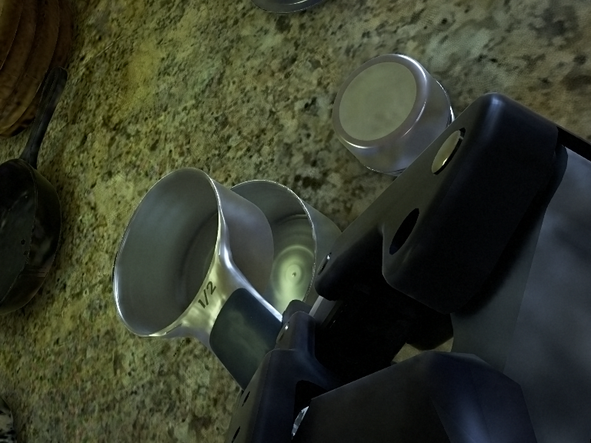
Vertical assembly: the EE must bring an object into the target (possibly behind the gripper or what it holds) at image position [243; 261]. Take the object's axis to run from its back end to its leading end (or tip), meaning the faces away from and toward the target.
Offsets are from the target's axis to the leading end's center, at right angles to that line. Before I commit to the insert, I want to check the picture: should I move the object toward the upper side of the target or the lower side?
Move it toward the upper side in the picture.

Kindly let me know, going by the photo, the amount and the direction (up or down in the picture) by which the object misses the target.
Down, 5 mm

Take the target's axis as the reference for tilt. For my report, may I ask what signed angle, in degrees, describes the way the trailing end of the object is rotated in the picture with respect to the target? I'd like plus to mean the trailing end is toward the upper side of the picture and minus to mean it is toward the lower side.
+3°

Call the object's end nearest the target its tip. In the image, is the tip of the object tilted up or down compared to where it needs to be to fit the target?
down

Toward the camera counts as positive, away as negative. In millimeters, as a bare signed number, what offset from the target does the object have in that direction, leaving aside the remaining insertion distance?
4

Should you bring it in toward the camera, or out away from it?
Out away from it

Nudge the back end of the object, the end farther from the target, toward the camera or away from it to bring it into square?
Toward the camera

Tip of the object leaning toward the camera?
Yes
